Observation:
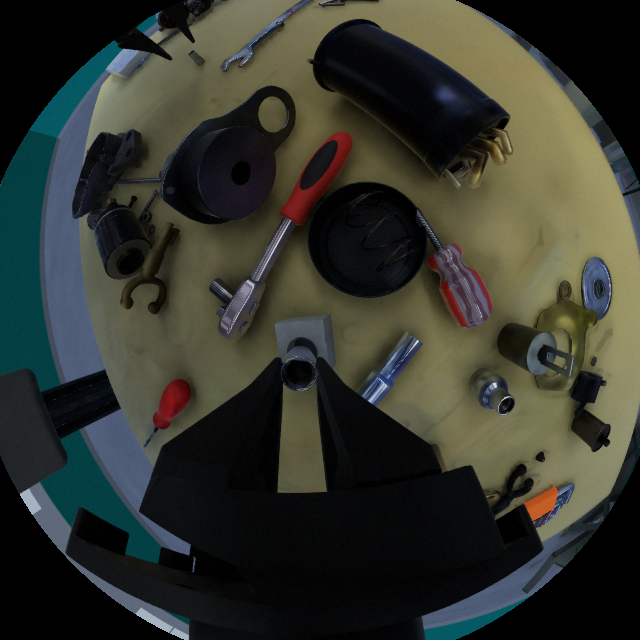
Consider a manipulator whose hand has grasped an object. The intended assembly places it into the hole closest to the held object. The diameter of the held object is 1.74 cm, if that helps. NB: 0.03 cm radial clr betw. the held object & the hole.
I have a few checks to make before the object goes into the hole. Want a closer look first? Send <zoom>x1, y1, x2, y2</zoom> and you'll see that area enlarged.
<zoom>260, 300, 360, 400</zoom>
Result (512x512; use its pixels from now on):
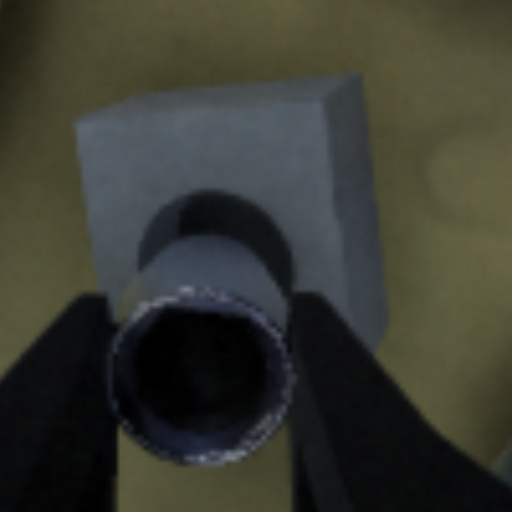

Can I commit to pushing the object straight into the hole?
Not yet. Swing the object's rear end 15 degrees to the left, pivoting on its leading end. Shift the object 2 mm toward the top of the picture. Then guide it straight in.

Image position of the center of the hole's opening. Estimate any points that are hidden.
(214, 270)

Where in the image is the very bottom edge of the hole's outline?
(216, 348)

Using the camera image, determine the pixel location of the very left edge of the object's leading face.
(141, 297)

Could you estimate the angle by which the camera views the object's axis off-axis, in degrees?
18 degrees

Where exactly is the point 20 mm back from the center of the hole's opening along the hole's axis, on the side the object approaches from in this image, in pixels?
(156, 325)

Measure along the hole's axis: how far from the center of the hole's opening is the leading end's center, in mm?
3 mm

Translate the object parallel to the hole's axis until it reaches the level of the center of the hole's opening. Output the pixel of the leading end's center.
(214, 289)
